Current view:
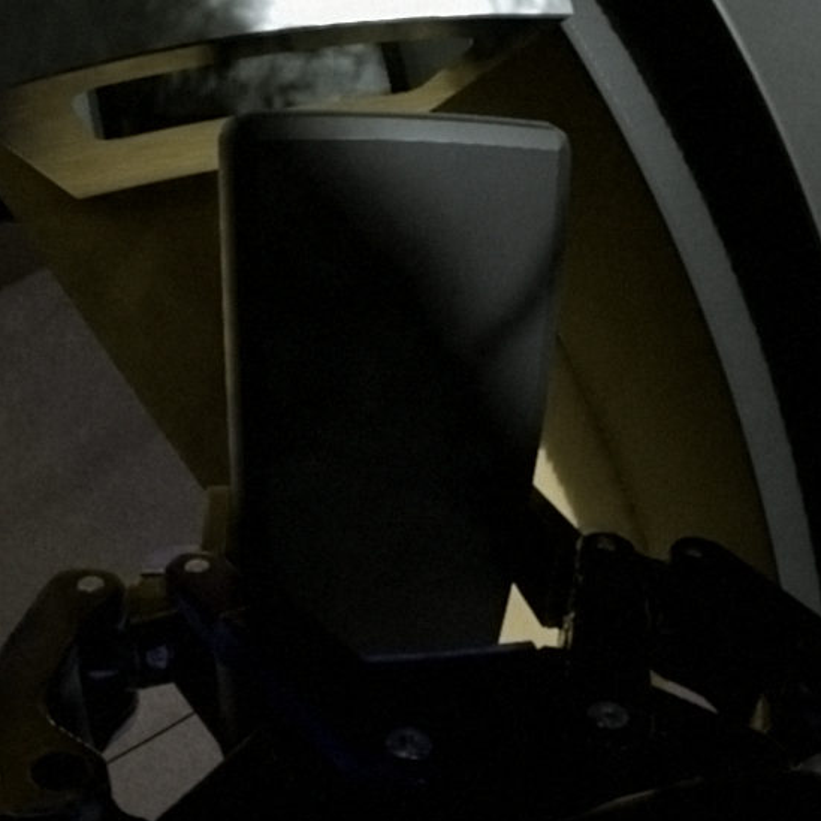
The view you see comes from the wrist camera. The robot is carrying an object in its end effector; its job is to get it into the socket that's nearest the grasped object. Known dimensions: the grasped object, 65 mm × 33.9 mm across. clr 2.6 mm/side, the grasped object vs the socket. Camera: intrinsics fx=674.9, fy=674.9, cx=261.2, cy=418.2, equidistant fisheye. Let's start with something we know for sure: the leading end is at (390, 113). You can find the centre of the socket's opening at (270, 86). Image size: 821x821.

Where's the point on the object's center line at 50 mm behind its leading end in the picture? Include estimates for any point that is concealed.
(384, 358)
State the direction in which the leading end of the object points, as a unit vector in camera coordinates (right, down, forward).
[-0.02, -0.91, -0.41]
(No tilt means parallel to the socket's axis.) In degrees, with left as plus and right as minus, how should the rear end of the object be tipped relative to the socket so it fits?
-11°
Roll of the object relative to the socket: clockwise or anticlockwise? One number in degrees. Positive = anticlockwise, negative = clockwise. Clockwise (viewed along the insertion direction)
1
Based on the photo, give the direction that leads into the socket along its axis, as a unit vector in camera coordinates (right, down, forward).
[-0.19, -0.96, -0.21]
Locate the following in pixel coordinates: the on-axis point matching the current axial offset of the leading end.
(279, 127)
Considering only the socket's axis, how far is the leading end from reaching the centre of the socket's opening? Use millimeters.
8 mm
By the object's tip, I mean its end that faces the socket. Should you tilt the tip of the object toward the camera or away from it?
away
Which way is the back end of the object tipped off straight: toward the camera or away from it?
The back end is tipped away from the camera.
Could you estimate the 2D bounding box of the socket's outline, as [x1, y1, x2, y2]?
[64, 36, 484, 144]
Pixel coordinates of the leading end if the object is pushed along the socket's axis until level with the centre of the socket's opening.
(381, 73)
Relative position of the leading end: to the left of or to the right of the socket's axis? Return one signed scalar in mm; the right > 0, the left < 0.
21
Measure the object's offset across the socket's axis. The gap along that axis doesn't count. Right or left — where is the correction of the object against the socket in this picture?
Left
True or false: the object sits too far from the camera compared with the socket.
True
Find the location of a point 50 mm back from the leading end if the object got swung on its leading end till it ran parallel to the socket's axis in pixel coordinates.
(436, 365)
